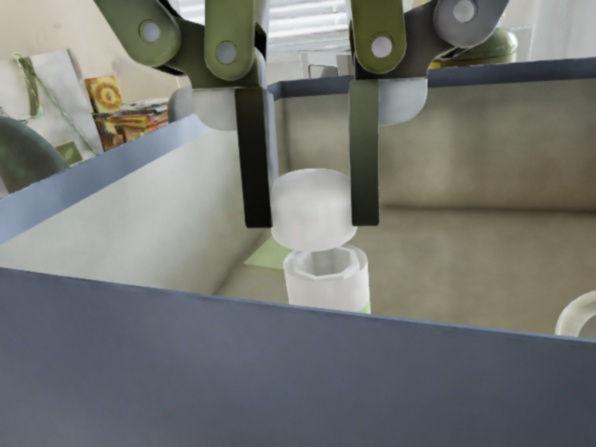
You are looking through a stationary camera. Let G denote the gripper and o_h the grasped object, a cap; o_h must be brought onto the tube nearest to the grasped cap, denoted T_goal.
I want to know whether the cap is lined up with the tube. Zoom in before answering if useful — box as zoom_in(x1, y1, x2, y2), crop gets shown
zoom_in(210, 130, 390, 310)
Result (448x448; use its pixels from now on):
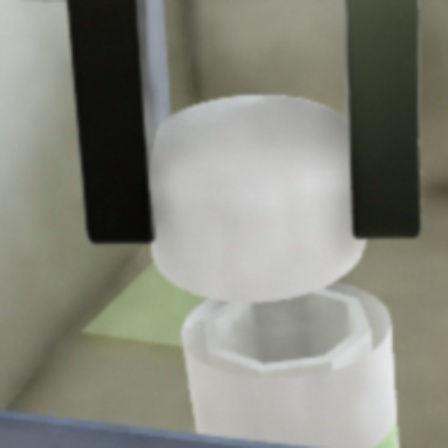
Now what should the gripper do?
Swing the cap's tail end 8° farther from the camera, pivoting on its leading end. Shift the cap 2.2 mm right and 6.1 mm closer to the camera. Then slide it straight on.
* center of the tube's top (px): (285, 324)
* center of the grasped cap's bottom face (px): (257, 242)
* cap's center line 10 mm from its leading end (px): (251, 168)
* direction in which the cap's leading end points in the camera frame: [0.10, 0.84, 0.54]
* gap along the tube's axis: 7.6 mm
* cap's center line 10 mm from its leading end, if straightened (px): (249, 162)
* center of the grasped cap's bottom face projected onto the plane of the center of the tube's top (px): (263, 300)
